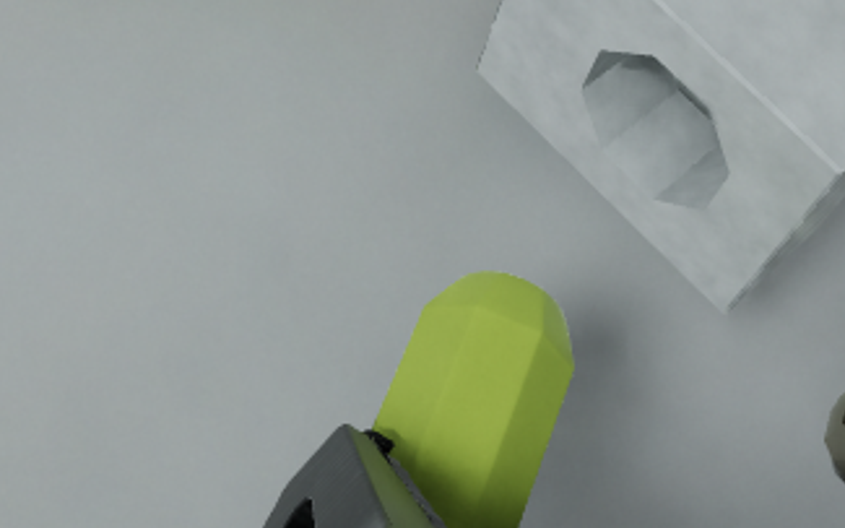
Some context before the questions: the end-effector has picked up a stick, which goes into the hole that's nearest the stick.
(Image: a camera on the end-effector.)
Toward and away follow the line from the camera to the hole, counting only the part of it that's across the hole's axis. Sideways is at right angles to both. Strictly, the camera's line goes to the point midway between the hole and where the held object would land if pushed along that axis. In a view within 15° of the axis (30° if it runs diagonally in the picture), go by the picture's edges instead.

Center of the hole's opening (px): (652, 130)
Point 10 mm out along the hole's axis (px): (601, 171)
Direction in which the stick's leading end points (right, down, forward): [0.32, -0.79, 0.52]
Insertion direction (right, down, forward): [0.69, -0.54, 0.48]
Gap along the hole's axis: 32.1 mm
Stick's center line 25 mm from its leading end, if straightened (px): (355, 430)
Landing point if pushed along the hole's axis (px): (683, 158)

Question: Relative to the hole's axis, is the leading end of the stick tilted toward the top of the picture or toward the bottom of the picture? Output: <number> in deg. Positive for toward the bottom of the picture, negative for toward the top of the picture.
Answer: -25.2

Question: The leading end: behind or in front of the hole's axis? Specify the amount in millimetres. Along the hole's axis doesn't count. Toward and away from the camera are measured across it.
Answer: In front, 1.4 mm

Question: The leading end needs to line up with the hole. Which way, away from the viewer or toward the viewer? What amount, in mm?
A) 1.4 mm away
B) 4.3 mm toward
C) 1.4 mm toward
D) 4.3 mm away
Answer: A

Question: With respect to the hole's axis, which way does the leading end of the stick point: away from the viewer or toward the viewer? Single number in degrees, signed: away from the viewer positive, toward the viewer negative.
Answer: 5.2
